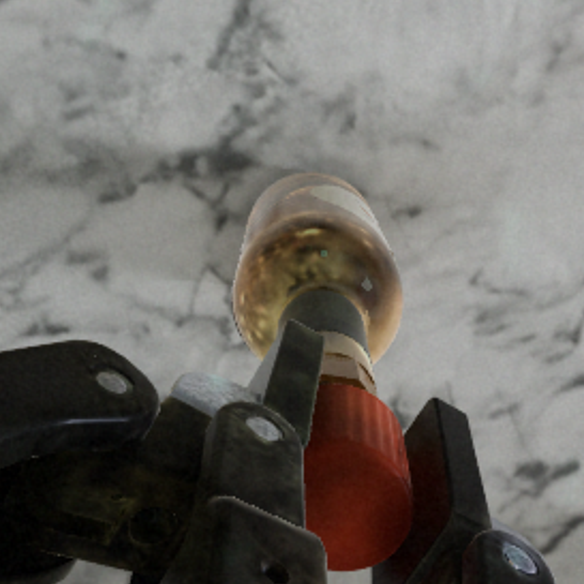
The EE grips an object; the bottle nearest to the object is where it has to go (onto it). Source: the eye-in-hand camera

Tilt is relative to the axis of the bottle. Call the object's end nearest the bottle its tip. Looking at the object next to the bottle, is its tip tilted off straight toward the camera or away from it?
Its tip is tilted off toward the camera.
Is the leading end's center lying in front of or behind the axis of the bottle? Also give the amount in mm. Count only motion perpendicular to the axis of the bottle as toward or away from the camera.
In front, 3.5 mm
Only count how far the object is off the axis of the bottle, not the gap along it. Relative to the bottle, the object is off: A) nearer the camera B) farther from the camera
A
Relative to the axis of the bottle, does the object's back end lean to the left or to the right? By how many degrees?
Left, 5°
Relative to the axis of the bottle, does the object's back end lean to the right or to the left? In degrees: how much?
Left, 5°
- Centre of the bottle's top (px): (331, 419)
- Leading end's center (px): (337, 444)
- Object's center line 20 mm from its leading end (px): (333, 515)
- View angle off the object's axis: 31°
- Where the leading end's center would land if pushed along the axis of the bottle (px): (332, 401)
